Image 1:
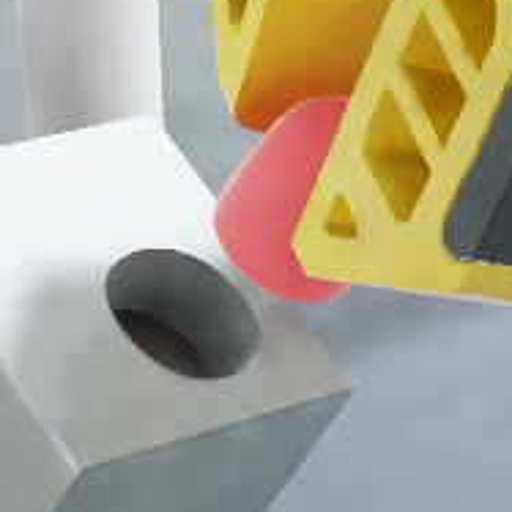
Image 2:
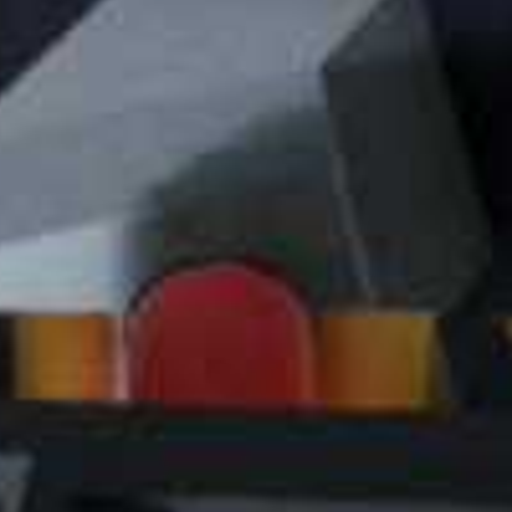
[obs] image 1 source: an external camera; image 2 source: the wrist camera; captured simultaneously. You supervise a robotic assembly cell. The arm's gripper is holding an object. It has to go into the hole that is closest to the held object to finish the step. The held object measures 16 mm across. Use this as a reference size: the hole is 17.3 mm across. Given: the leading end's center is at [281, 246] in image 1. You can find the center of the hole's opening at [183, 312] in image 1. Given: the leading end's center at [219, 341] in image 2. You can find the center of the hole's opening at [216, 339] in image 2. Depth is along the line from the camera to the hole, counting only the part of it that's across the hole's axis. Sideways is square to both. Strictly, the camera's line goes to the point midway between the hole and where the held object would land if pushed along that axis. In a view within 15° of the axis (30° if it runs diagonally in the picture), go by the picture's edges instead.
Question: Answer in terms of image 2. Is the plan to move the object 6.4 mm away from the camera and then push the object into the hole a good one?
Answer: Yes. It's already straight, so go ahead.

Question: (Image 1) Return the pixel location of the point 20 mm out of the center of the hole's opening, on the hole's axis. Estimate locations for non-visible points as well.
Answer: [268, 186]

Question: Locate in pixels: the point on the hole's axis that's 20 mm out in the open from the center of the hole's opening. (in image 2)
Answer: [218, 461]

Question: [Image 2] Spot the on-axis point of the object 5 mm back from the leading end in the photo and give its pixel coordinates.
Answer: [219, 371]

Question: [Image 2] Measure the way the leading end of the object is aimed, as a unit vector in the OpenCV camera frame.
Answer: [0.03, -0.57, 0.82]

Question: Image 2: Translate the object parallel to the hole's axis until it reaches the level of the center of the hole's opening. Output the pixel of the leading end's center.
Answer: [218, 279]

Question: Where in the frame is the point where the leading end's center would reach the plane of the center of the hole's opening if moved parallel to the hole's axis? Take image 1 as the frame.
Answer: [235, 313]

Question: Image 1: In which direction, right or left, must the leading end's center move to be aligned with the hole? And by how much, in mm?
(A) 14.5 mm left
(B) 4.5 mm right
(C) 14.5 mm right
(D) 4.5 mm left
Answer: D

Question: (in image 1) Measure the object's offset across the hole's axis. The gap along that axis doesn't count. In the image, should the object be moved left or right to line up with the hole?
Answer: Left
